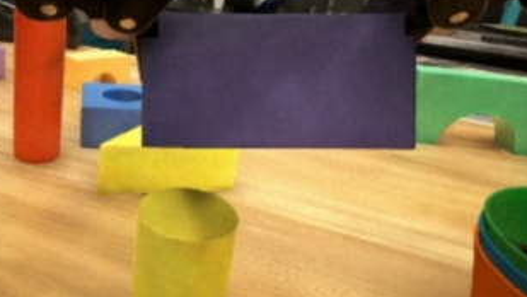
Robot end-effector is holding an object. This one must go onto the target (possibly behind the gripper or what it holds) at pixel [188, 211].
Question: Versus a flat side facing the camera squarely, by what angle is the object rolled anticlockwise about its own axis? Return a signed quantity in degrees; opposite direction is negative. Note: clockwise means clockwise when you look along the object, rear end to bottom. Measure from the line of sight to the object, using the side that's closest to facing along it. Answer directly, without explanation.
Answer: 10
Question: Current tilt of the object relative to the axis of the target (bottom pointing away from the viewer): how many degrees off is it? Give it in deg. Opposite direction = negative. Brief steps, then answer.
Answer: If it were straight, the object would be seen about 68° from end-on
It's seen about 89° from end-on
Its rear end leans 89 - 68 = 21° away from the viewer, so its bottom points toward the viewer
So: -21
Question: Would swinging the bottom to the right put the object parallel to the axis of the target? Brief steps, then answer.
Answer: Bottom at (255, 147)
30 mm back along its center line: (255, 63)
If it were straight, that would be at (270, 64)
The difference has a component of 12.9 px to the left
At about 2.97 px/mm, that's 12.9 / 2.97 = 4.3 mm
Its rear end leans asin(4.3 / 30) = 8° that way, so its bottom points to the right
So: no
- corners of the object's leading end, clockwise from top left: (141, 149), (154, 146), (326, 146), (420, 150)
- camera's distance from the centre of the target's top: 17.6 cm
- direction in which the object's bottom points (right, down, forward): [0.00, 1.00, 0.00]
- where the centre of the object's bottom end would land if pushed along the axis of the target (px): (243, 216)
